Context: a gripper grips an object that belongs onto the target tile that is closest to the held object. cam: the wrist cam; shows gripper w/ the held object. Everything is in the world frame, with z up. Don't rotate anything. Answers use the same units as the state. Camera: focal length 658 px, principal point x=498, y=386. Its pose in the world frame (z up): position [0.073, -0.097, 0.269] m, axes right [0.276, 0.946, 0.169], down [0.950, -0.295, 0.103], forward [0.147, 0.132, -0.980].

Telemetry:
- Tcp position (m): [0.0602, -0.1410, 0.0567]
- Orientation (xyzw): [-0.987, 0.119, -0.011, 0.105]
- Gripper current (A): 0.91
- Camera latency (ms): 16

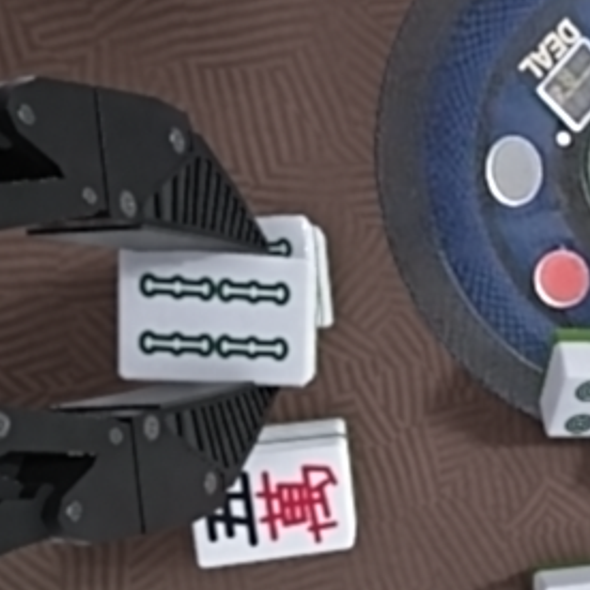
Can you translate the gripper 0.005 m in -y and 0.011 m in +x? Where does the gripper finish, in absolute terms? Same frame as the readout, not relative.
[0.0712, -0.1460, 0.0567]

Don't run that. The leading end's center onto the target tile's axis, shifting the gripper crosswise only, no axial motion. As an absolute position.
[0.0473, -0.1390, 0.0567]
